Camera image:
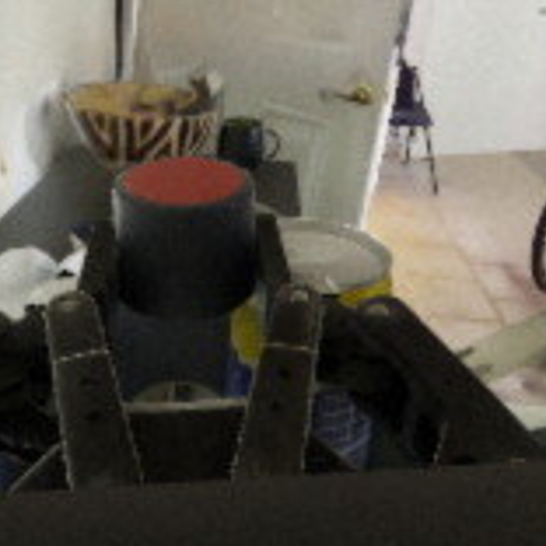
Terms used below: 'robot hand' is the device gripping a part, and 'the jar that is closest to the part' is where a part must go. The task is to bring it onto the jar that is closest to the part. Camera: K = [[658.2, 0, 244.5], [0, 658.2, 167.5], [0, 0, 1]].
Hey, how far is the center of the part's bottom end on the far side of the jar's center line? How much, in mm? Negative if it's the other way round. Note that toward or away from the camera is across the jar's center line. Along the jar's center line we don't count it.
1.8
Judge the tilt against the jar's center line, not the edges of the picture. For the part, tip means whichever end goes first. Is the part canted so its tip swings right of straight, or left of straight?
Right
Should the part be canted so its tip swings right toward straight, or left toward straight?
Left
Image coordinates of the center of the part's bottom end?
[186, 280]
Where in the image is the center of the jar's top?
[179, 412]
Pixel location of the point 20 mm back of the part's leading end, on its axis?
[185, 221]
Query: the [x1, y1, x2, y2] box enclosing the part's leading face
[114, 245, 258, 322]
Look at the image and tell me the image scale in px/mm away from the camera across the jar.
2.1
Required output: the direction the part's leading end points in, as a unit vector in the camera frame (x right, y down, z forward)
[-0.02, 0.93, 0.37]
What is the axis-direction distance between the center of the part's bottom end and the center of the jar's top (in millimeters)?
48.5
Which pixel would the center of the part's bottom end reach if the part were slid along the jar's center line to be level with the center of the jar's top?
[179, 409]
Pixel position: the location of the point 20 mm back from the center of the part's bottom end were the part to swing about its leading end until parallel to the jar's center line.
[190, 220]
